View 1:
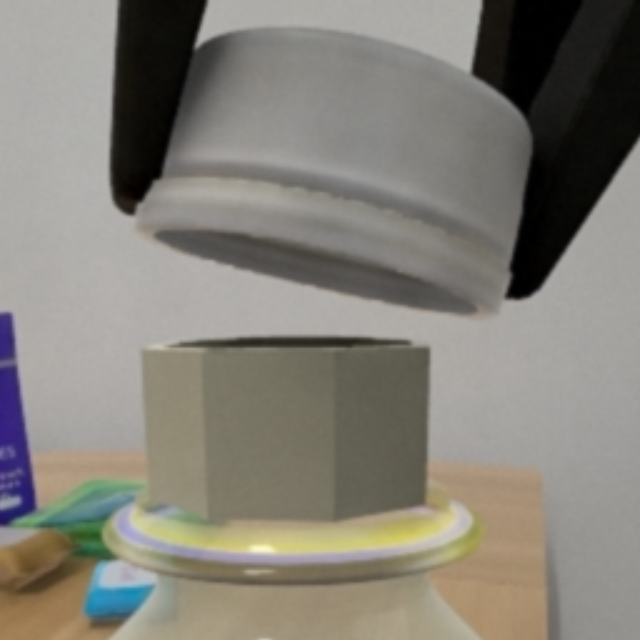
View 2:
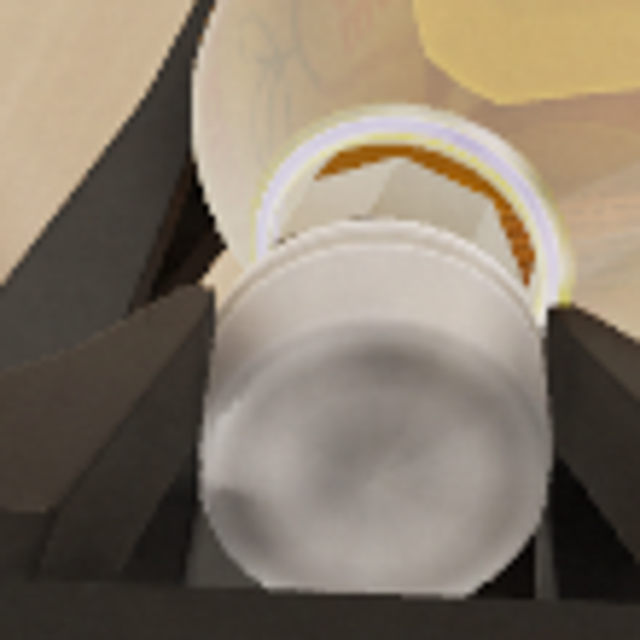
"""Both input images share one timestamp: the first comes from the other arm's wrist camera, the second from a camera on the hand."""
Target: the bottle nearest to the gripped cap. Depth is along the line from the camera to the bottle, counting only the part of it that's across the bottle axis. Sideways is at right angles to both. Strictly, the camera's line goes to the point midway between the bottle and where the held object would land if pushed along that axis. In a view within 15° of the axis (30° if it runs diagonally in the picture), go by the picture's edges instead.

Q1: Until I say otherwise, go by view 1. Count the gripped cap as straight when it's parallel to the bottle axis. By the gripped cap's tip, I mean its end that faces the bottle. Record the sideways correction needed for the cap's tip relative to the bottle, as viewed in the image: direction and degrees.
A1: Right, 14°

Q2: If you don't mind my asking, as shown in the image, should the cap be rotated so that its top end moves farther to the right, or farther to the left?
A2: Its top end should move 14° farther to the left.

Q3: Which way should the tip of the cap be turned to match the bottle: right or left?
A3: Right

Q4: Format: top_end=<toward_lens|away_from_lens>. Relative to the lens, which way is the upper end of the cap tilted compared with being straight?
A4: top_end=away_from_lens

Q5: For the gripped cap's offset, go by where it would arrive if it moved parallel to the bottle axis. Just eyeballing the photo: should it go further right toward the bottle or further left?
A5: It should go further left.

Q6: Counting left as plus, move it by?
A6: 2.1 mm

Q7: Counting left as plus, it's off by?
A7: -2.1 mm
